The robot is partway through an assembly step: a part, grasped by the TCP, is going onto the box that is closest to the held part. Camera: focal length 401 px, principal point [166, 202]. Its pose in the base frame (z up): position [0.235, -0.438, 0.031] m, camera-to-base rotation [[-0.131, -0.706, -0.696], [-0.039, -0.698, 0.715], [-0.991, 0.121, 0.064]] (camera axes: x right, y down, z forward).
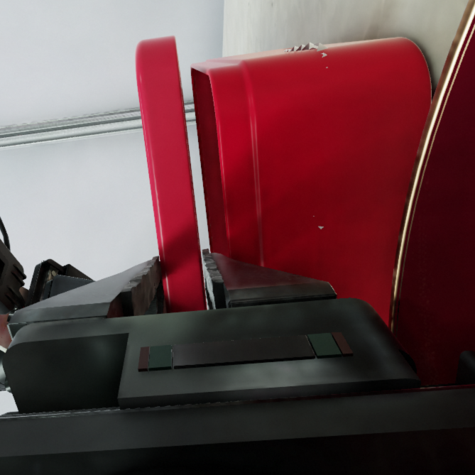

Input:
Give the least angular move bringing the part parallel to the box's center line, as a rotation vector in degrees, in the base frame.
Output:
[1, 0, 0]

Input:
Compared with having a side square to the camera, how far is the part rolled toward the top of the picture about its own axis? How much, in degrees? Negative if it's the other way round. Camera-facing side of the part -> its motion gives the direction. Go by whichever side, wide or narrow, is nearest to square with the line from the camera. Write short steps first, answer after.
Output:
Across its leading end, its midline runs from [180, 68] to [214, 374]
Square to the camera, that would run from [181, 78] to [216, 393]
So it's rolled about 14° toward the bottom of the picture
=> -14

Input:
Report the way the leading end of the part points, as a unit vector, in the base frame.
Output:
[0.00, -0.01, -1.00]

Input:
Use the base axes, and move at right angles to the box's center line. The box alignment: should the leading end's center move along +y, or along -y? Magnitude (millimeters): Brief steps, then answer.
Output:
Move toward the bottom of the picture ≈ 1.7 mm, along [-0.66, -0.76, 0.00]
Move to the far side ≈ -7.8 mm, along [-0.76, 0.66, 0.00]
y: 1.7 × -0.76 + -7.8 × 0.66 = -6.4 mm
=> -y, 6.4 mm

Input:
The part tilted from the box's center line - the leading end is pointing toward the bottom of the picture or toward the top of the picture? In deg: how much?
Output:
Down, 1°

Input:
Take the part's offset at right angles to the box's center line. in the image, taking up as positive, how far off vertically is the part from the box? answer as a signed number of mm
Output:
+1.7 mm

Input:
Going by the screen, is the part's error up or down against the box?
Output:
The error is up on the screen.

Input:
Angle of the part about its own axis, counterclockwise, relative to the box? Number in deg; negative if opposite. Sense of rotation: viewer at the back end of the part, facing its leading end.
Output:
10

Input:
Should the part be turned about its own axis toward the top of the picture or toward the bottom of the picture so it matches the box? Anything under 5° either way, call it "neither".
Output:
Down

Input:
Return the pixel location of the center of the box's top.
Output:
[213, 232]

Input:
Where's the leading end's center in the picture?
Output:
[198, 231]

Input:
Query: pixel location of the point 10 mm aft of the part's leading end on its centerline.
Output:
[181, 232]

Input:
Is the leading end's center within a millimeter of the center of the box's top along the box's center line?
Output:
No

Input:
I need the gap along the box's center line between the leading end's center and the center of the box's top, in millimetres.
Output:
8.5 mm

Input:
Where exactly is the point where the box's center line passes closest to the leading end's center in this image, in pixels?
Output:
[198, 234]

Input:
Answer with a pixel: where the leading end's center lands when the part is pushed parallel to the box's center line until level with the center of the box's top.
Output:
[212, 229]
